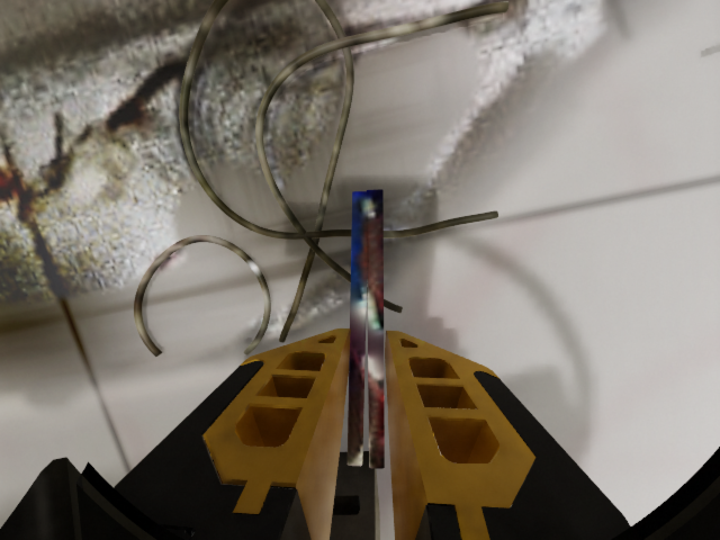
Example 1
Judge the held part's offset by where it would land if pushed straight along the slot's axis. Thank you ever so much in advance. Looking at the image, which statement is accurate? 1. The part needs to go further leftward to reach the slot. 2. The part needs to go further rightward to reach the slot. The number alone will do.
1
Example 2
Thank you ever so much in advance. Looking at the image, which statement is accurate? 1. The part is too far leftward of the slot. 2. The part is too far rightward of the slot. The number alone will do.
2
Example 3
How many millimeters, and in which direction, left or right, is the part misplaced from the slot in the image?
12.9 mm, right
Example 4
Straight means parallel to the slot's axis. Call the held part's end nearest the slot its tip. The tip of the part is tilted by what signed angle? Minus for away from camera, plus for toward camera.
+4°
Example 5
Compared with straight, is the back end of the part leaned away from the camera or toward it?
Away from the camera
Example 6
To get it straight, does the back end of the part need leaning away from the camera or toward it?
Toward the camera
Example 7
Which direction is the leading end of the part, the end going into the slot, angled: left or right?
left
